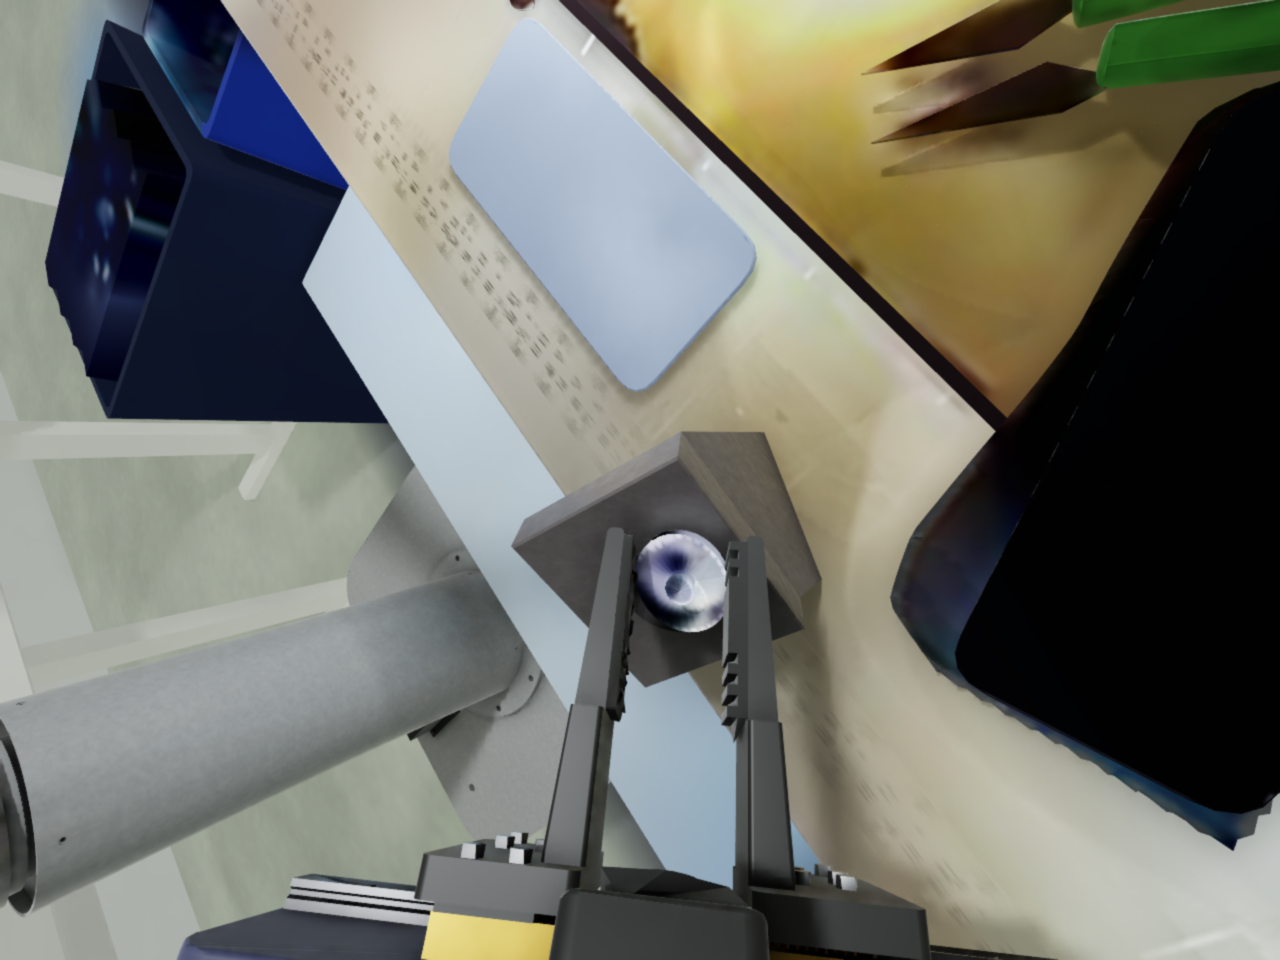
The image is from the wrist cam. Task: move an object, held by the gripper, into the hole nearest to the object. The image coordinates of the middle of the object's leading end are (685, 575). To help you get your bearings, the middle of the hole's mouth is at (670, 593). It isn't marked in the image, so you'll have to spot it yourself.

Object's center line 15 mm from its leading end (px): (683, 594)
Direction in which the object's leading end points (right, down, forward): [0.10, -0.12, 0.99]
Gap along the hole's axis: 5 mm
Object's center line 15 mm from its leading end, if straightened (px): (681, 619)
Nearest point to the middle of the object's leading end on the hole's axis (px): (668, 606)
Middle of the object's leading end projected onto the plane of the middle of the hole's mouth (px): (686, 563)
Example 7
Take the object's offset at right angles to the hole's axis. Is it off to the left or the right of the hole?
right
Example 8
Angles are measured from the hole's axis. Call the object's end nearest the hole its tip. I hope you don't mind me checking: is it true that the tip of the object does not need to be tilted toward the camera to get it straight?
No
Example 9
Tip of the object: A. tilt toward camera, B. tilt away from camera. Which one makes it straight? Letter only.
A
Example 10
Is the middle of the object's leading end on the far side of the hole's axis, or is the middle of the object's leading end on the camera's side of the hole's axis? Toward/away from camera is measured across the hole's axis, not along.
Camera's side
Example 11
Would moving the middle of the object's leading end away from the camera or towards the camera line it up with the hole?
Away
